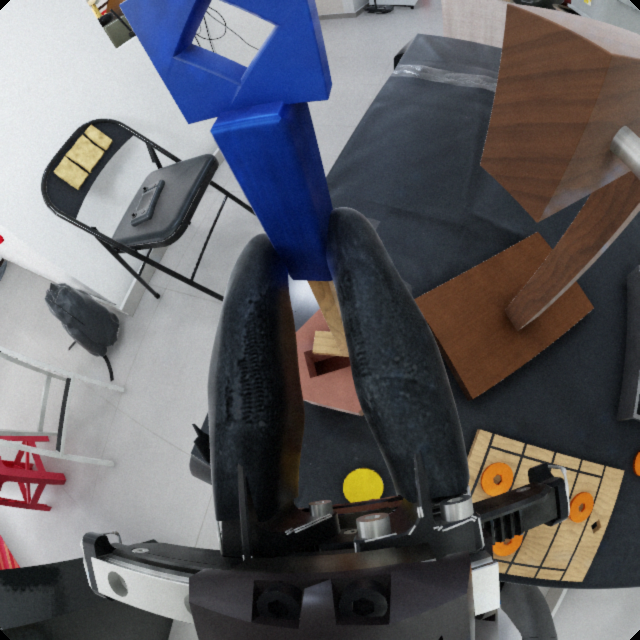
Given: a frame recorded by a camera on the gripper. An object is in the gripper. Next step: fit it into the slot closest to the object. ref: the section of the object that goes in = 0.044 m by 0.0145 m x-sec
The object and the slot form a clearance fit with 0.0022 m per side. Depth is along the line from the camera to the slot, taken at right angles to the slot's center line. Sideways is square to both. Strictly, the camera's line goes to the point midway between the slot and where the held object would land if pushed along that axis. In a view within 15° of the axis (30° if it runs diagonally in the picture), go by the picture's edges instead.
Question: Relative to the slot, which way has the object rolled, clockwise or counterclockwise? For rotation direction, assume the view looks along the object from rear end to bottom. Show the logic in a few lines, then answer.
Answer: Across its bottom, its midline runs from [315, 343] to [382, 348]
Matched to the slot, that would run from [316, 355] to [381, 335]
So it's rolled about 22° clockwise
=> Clockwise
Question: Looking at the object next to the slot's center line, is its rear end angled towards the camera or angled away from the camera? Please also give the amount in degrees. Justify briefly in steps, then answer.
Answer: If it were straight, the object would be seen about 17° from end-on
It's seen about 16° from end-on
Its rear end leans 17 - 16 = 1° towards the camera, so its bottom points away from the camera
=> 1 degree towards
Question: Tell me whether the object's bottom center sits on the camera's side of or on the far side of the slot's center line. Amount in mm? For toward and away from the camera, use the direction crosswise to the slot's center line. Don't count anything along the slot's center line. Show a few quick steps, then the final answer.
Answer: Bottom at [348, 345], slot at [341, 354]
Gap along the axis ≈ 7.3 mm
Pushed straight in, it lands at [349, 348]
Its miss has a component of 1.4 px away from the camera
Scale that way ≈ 1.43 px/mm
Offset = 1.4 / 1.43 = 1.0 mm
=> 1.0 mm to the far side
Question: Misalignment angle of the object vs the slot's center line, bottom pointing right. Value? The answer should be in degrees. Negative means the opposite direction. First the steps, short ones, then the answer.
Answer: Bottom at [348, 345]
50 mm back along its center line: [339, 319]
If it were straight, that would be at [337, 317]
The difference has a component of 1.4 px right
At about 2.03 px/mm, that's 1.4 / 2.03 = 0.7 mm
Its rear end leans asin(0.7 / 50) = 1° that way, so its bottom points left
=> -1
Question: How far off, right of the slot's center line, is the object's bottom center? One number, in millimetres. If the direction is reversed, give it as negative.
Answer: 6.8
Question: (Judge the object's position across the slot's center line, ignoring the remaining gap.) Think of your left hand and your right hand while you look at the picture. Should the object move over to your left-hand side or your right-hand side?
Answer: It should move over to the left-hand side.
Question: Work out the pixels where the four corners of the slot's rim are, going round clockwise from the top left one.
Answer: [303, 352], [371, 330], [380, 356], [310, 378]
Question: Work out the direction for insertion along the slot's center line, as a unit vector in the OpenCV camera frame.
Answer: [0.20, 0.36, 0.91]
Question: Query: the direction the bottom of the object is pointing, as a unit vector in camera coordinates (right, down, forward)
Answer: [0.17, 0.34, 0.92]
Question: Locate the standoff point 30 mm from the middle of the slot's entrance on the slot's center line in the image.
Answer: [334, 341]
